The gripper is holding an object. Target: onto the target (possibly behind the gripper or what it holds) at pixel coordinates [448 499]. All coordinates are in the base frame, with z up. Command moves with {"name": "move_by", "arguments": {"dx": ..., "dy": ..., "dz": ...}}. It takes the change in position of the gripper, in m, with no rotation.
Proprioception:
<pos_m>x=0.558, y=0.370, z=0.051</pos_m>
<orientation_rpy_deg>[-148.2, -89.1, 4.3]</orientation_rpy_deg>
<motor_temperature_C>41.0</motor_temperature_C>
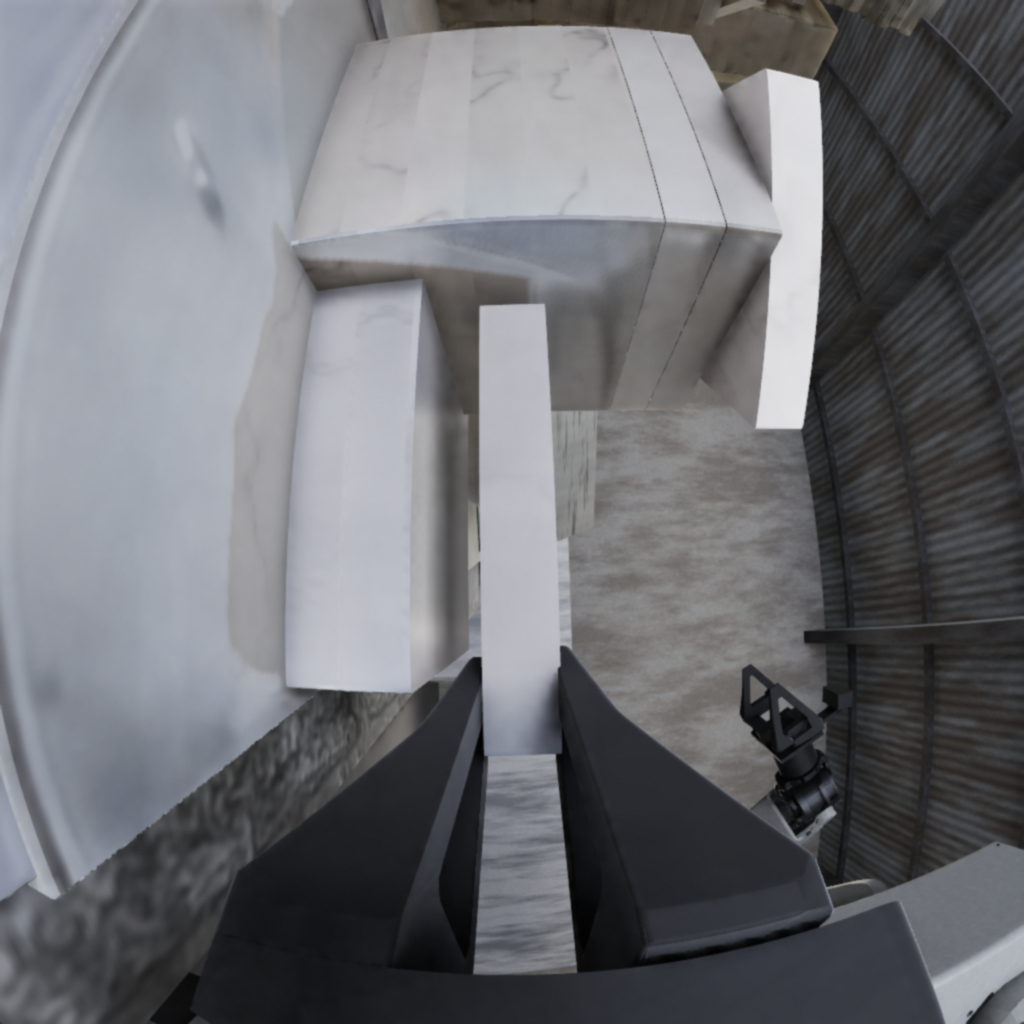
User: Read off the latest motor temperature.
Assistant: 41.0 C

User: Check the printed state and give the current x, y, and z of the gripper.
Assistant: x=0.558, y=0.370, z=0.051
